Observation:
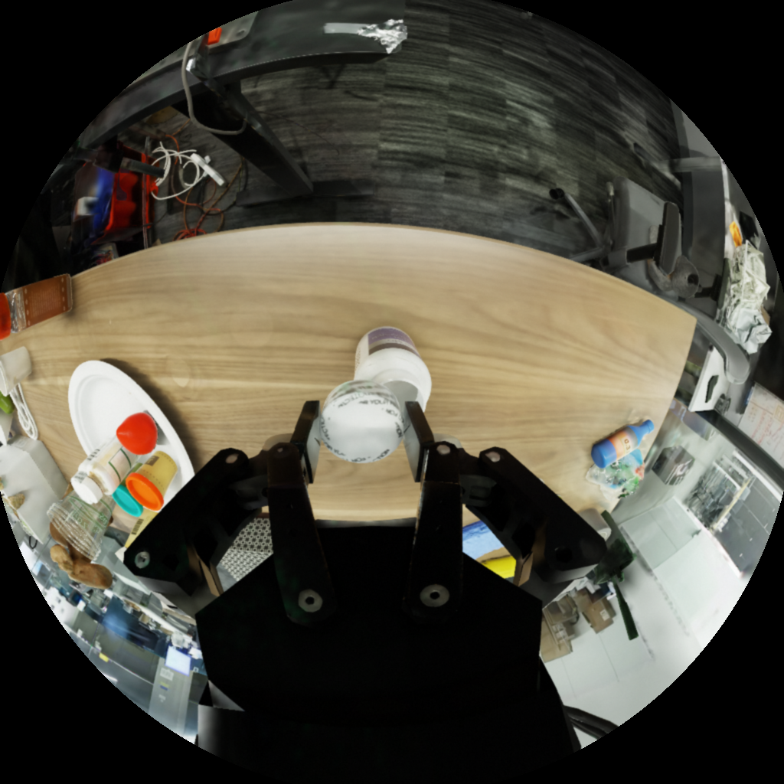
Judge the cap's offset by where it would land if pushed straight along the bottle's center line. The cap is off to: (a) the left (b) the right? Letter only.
a

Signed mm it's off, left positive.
18.3 mm
